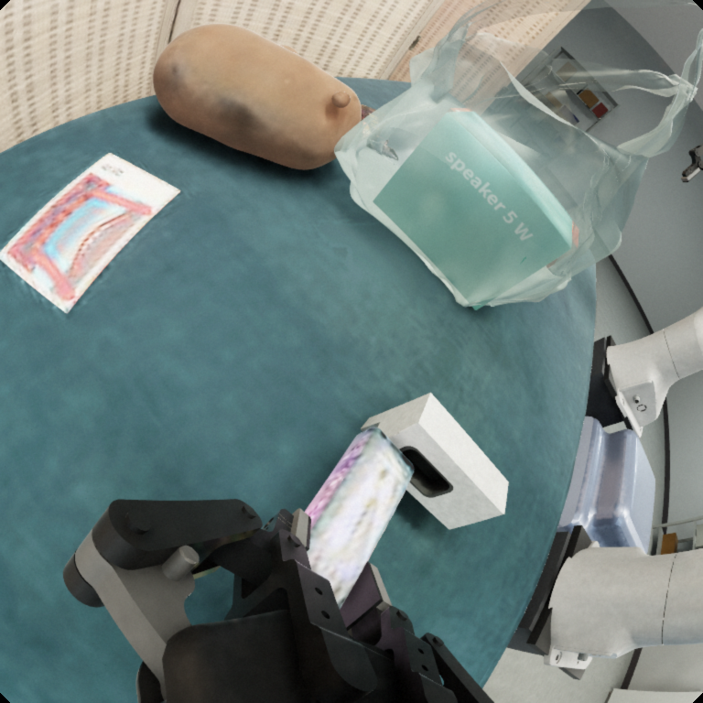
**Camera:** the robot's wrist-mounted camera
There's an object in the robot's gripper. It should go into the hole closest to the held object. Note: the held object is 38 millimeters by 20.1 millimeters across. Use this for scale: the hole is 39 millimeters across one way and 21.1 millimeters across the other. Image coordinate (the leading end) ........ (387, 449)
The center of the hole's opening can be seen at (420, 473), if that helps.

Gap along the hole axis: 1.4 mm

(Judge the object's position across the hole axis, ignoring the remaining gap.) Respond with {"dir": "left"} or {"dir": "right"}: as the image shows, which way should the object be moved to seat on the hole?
{"dir": "right"}

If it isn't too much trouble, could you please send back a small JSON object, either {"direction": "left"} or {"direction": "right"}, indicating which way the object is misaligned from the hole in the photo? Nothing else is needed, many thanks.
{"direction": "left"}

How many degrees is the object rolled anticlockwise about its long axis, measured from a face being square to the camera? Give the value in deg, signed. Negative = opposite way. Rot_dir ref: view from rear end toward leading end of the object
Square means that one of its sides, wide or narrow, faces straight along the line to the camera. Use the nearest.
-27.0
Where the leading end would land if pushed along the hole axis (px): (388, 447)

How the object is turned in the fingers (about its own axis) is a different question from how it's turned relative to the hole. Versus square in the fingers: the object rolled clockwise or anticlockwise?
Clockwise
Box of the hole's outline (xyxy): [387, 446, 452, 496]

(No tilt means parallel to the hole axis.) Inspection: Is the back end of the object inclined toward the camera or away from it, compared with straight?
The back end is inclined 2.1° away from the camera.

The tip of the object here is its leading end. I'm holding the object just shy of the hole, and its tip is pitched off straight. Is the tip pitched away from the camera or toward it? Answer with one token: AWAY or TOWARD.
TOWARD

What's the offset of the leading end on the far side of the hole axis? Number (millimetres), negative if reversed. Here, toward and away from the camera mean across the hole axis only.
-10.9

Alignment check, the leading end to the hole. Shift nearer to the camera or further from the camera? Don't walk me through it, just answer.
Further
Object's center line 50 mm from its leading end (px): (349, 515)

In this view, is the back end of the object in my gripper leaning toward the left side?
Yes
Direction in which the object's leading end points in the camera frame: [0.44, -0.47, 0.76]
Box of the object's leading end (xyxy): [359, 423, 416, 471]
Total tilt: 2.8°
